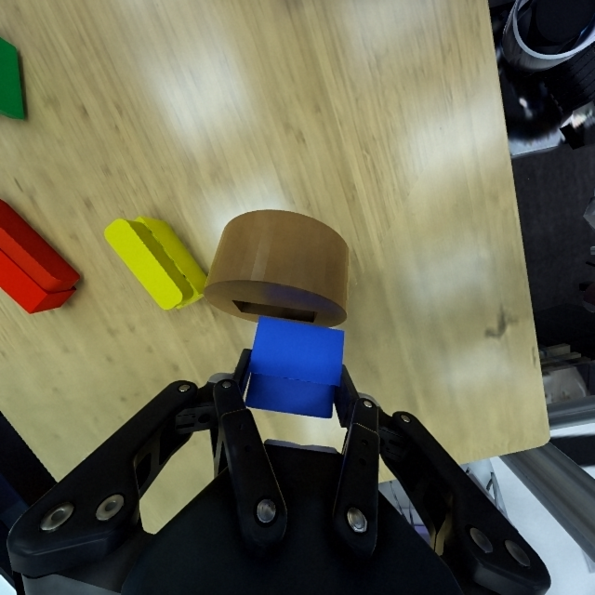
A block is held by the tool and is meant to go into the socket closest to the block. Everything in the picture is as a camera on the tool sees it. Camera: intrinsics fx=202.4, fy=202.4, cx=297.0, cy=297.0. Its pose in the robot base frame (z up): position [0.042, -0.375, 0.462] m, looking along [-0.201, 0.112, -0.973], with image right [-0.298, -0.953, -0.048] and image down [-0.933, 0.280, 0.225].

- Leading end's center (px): (299, 327)
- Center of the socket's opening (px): (276, 312)
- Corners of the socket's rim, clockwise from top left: (231, 299), (318, 312), (313, 322), (241, 312)
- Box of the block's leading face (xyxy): [259, 315, 344, 337]
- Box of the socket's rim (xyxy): [231, 299, 318, 322]
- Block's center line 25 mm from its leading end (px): (295, 360)
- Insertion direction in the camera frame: [0.14, -0.92, 0.36]
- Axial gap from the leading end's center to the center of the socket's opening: 8.9 mm
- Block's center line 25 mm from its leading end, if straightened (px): (295, 360)
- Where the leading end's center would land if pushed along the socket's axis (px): (301, 316)

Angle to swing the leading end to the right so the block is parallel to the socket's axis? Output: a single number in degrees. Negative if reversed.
0

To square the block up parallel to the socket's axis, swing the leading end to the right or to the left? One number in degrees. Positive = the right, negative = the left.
0

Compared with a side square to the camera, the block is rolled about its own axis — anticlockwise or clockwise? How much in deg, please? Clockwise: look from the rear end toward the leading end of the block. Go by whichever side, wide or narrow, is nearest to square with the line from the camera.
6° clockwise

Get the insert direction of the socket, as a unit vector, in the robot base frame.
[0.75, -0.35, -0.56]

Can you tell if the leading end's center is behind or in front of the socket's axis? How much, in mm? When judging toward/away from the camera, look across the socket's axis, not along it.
Unclear from this view: somewhere between 8.0 mm in front and 5.0 mm behind. A closer look or another angle would help.

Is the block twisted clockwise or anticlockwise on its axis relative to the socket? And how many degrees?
5° clockwise

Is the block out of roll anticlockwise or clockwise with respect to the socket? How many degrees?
5° clockwise

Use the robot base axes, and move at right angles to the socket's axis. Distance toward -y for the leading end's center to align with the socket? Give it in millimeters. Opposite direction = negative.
-18.0
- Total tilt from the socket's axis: 1°
